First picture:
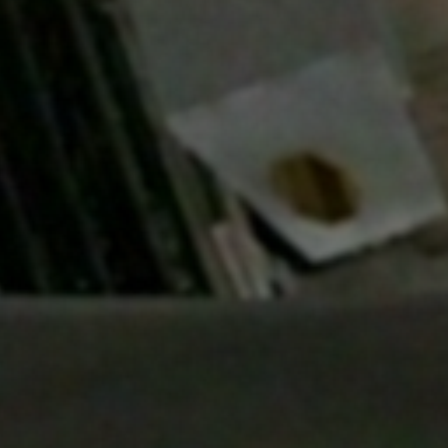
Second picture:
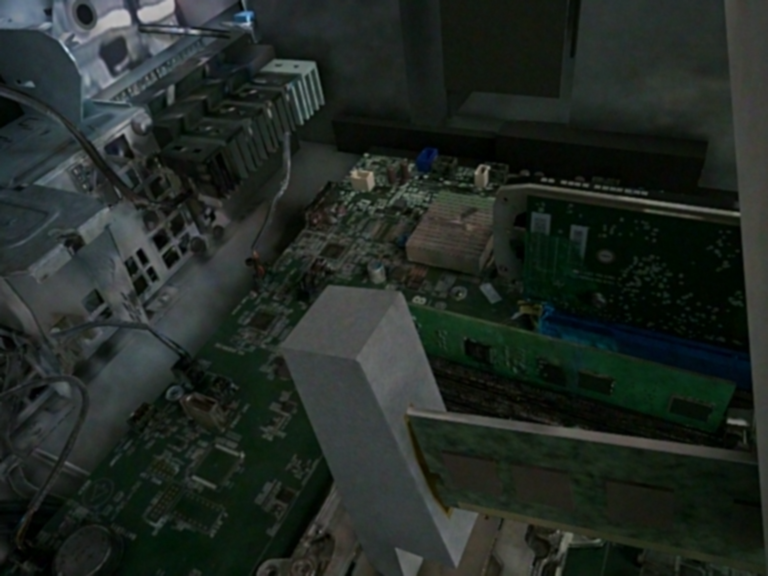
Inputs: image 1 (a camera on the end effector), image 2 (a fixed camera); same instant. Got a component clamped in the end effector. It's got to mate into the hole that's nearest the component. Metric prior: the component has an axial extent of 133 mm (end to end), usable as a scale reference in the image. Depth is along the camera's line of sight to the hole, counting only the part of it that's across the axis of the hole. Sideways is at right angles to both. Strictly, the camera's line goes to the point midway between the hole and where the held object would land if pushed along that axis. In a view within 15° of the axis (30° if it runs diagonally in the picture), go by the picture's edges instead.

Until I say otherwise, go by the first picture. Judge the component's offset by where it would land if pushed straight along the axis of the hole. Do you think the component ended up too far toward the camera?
Yes
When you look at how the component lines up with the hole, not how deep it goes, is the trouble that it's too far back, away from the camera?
No
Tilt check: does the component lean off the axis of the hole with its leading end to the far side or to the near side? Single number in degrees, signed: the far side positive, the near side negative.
-1
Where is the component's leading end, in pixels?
(252, 248)
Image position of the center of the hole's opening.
(319, 193)
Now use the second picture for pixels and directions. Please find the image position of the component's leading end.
(427, 460)
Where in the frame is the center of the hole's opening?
(431, 466)
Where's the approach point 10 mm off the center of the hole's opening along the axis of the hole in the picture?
(472, 477)
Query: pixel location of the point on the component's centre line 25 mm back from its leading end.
(556, 483)
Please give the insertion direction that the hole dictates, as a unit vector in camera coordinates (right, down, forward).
[-0.84, -0.07, 0.53]
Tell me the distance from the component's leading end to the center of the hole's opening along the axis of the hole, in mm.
6
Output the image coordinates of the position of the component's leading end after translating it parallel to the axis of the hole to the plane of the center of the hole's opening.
(401, 453)
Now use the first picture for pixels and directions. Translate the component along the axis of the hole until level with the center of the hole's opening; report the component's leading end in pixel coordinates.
(232, 190)
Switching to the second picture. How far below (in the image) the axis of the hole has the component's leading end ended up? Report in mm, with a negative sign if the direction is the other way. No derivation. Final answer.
-1
